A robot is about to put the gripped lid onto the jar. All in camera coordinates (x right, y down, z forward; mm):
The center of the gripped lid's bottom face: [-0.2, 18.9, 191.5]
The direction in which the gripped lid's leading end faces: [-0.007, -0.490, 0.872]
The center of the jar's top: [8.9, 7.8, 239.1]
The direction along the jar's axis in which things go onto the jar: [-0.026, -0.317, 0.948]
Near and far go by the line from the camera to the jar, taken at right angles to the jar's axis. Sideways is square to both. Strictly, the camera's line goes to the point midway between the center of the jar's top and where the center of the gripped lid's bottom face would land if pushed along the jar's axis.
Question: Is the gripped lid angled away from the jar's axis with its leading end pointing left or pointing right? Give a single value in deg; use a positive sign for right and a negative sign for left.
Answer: +2.3
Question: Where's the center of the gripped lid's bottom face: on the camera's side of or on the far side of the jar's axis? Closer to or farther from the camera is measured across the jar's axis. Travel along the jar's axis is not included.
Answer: Camera's side
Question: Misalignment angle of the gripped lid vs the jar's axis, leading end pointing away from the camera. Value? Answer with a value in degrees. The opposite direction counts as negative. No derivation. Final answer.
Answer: -10.7
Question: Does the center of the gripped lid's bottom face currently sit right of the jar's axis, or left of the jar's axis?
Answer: Left
